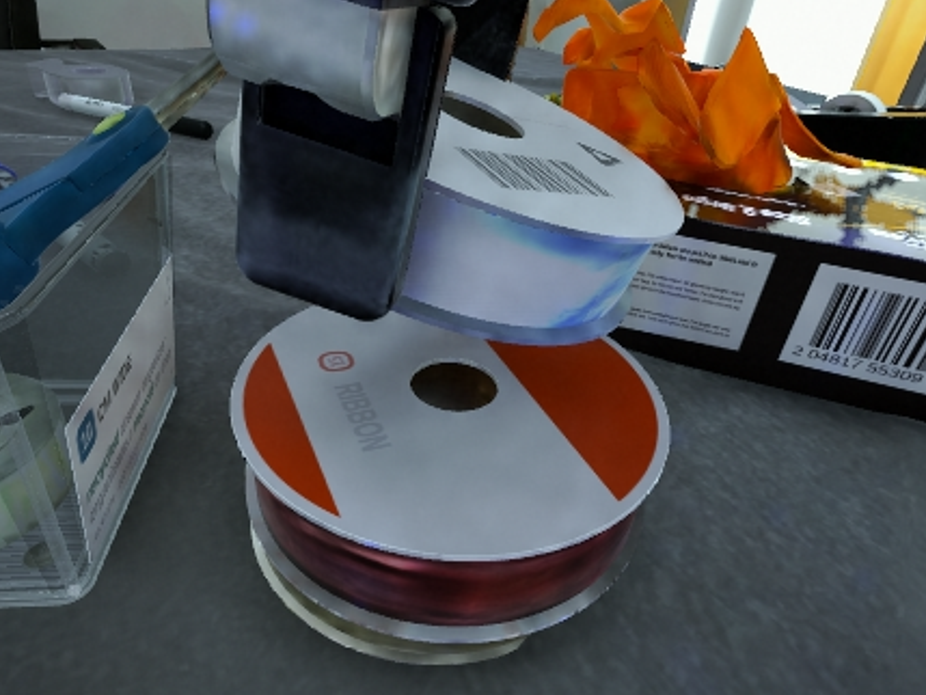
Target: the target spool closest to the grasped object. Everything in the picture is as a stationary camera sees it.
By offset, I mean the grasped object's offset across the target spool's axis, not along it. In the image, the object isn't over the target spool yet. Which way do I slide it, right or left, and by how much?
Right, 6.3 mm
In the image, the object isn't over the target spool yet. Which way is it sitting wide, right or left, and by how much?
Left, 6.3 mm
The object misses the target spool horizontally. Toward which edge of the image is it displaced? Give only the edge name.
left
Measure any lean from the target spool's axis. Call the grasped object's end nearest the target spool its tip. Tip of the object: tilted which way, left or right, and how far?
16° to the left
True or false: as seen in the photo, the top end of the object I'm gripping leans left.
False
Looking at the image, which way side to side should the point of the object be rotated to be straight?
Right
